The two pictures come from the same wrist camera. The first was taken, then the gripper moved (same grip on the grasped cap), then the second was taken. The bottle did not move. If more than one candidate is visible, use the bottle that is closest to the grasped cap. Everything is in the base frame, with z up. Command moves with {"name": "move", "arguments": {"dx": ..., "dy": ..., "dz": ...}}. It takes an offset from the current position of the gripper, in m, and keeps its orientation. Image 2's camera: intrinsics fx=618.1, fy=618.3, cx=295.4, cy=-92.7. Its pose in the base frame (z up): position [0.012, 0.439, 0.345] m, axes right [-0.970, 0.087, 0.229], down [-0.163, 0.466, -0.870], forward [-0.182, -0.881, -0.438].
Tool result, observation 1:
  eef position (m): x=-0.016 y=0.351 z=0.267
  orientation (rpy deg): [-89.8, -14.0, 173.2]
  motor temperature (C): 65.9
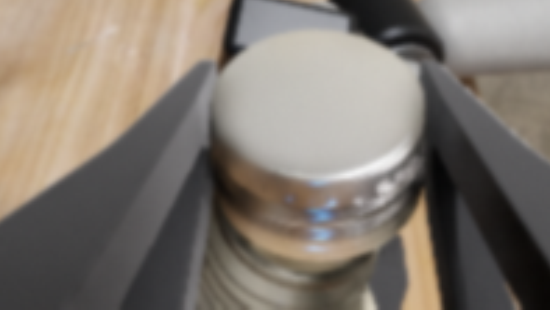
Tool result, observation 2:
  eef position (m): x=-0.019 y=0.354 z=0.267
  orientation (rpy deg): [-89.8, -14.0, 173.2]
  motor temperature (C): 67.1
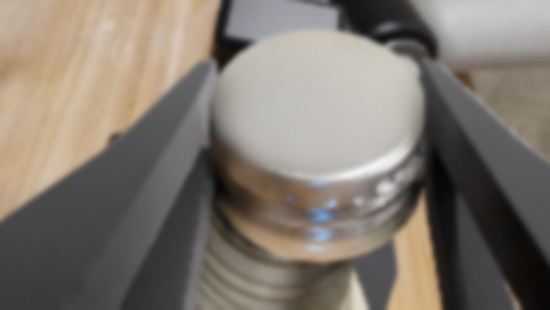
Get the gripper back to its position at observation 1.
{"name": "move", "arguments": {"dx": 0.003, "dy": -0.003, "dz": 0.000}}

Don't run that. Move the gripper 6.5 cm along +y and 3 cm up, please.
{"name": "move", "arguments": {"dx": 0.000, "dy": 0.065, "dz": 0.030}}
